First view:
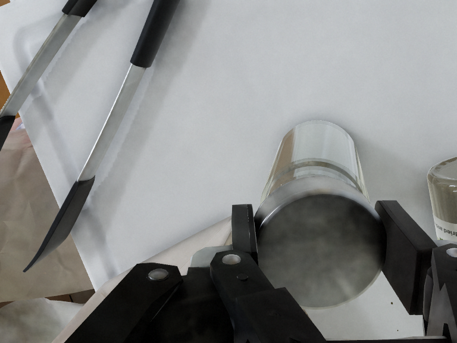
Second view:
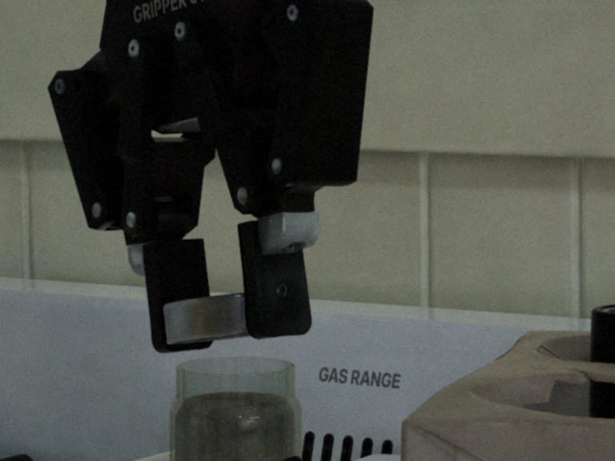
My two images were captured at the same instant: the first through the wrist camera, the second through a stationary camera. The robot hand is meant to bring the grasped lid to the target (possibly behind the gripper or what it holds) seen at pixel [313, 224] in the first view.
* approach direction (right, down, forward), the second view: [0.00, 1.00, 0.09]
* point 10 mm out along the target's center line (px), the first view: (312, 235)
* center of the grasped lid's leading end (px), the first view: (313, 235)
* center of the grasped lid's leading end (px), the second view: (235, 336)
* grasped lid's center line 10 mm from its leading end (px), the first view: (318, 248)
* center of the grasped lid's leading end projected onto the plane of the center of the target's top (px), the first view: (314, 224)
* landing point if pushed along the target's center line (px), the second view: (235, 365)
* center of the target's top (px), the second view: (235, 365)
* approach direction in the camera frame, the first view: [0.19, -0.29, 0.94]
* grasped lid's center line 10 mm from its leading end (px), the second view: (231, 305)
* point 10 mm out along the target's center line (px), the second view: (235, 334)
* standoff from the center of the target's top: 9 mm
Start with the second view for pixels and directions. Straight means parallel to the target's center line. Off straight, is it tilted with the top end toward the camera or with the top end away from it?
Top away
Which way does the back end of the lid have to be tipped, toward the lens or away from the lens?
Toward the lens
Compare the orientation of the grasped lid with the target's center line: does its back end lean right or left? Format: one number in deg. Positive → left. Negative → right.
6
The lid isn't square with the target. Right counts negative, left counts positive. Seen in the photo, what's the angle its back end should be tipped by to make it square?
-6°
